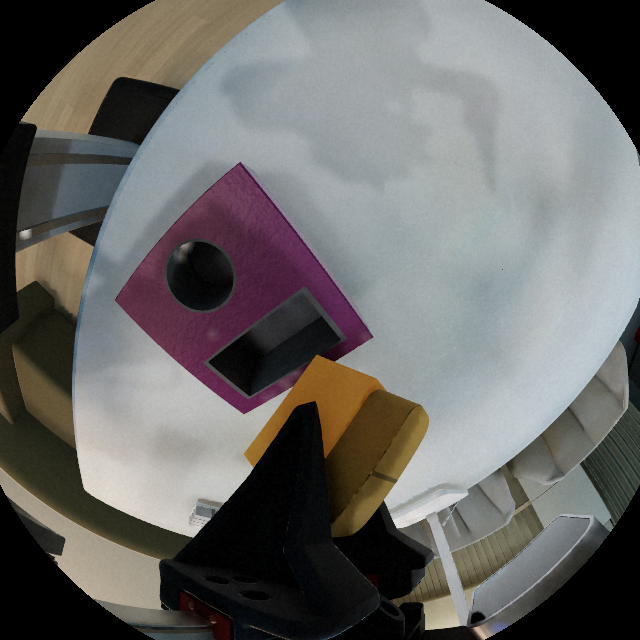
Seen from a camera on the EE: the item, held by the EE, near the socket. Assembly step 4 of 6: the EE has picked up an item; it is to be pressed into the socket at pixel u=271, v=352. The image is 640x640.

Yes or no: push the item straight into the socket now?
No. Tilt the item's rear end 30° left and 20° to the far side, pivoting on its leading end. Move the item 13.9 mm left and 27.0 mm to the near side. Then push it straight in.
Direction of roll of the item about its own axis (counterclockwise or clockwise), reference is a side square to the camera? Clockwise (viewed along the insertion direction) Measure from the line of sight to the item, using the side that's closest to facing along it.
Counterclockwise
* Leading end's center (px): (298, 417)
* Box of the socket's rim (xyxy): [207, 291, 341, 396]
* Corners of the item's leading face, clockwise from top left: (316, 353), (346, 383), (283, 470), (242, 454)
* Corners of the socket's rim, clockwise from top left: (207, 362), (301, 291), (341, 339), (249, 396)
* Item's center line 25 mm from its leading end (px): (330, 440)
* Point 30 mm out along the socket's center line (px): (268, 394)
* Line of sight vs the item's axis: 45°
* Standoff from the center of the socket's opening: 20.6 mm
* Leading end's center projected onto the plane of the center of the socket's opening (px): (297, 389)
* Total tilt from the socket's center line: 36°
